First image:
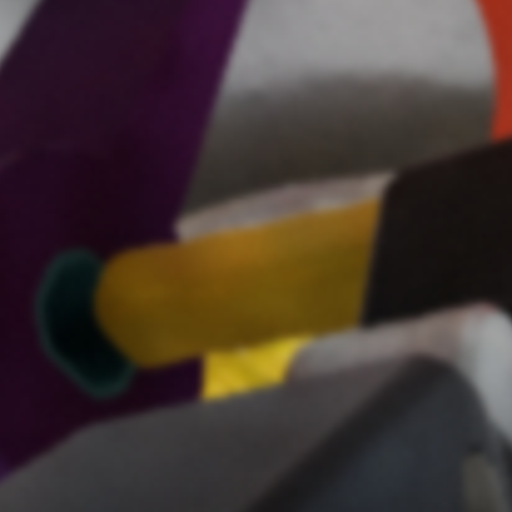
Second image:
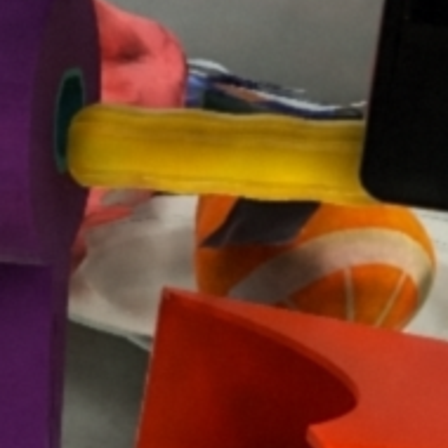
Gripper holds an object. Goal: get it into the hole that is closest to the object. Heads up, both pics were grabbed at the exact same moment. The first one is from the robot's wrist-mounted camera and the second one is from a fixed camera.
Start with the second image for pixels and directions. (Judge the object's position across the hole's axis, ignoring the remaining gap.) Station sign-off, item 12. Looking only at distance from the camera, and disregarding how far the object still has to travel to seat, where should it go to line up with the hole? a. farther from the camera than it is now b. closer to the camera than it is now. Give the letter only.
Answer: a
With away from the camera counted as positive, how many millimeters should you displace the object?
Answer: 2 mm
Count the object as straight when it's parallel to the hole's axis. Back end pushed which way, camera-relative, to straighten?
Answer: Away from the camera.
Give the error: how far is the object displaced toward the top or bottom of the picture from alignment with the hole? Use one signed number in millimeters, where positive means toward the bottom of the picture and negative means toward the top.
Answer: +3 mm
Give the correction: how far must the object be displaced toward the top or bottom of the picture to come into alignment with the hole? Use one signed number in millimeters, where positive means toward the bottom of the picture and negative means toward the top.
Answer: -3 mm
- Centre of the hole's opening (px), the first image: (91, 322)
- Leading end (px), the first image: (122, 312)
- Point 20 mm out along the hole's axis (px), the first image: (237, 283)
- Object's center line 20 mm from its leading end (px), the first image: (274, 281)
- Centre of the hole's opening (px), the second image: (70, 119)
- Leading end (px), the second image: (76, 142)
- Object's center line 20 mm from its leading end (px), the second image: (224, 153)
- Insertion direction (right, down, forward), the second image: [-1.00, -0.07, 0.04]
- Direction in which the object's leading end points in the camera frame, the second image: [-0.99, -0.07, 0.10]
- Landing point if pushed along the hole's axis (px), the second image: (65, 141)
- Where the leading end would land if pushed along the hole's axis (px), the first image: (112, 315)
